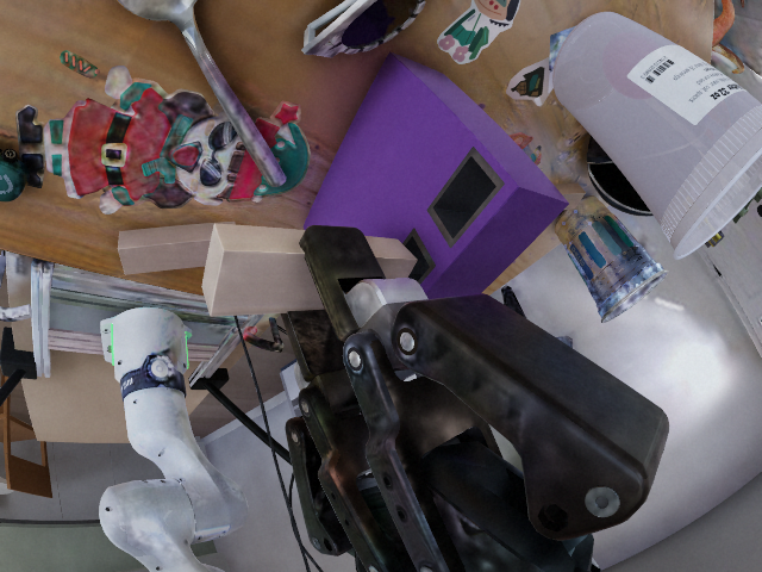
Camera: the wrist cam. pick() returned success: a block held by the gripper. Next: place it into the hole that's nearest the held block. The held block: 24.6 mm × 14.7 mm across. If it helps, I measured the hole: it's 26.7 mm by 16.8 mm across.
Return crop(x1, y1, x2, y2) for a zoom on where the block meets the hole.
crop(180, 130, 480, 430)
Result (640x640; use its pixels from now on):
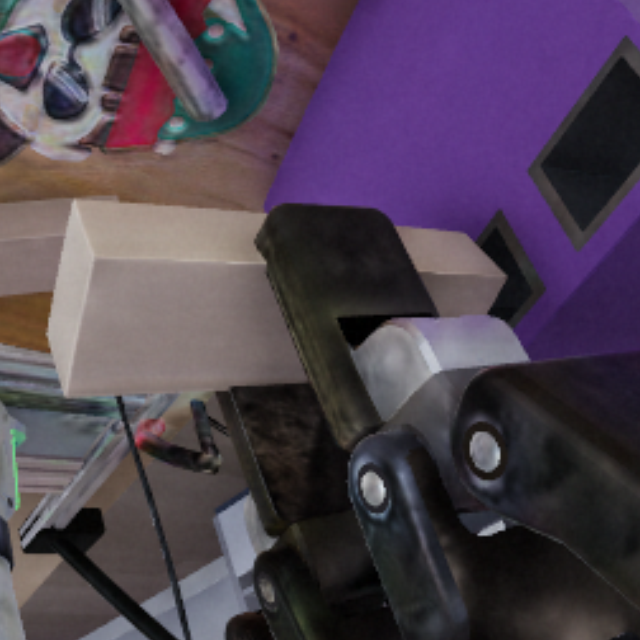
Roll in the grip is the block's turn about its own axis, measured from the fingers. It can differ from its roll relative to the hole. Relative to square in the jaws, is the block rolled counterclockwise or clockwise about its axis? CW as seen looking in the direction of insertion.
Counterclockwise
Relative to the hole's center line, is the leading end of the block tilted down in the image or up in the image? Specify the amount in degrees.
Down, 1°
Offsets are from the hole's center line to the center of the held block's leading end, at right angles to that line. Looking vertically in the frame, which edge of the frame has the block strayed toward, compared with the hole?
The bottom edge
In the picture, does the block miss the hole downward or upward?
It misses downward in the picture.
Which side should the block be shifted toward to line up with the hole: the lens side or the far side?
the far side
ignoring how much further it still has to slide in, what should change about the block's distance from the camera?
make it farther
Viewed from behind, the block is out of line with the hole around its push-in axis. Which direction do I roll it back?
Clockwise
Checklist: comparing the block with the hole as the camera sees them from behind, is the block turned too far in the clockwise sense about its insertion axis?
No
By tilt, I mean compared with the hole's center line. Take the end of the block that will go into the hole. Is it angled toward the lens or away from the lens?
Away from the lens
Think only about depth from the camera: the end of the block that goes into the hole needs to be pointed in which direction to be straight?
Toward the camera
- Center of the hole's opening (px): (479, 301)
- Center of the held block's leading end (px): (458, 305)
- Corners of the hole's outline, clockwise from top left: (496, 225), (533, 292), (464, 373), (434, 309)
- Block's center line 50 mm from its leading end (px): (221, 301)
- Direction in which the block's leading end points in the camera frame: [0.76, -0.01, 0.66]
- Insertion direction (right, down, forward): [0.82, -0.03, 0.58]
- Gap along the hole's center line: 6.9 mm
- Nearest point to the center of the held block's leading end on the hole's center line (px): (452, 301)
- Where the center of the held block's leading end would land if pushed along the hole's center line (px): (485, 305)
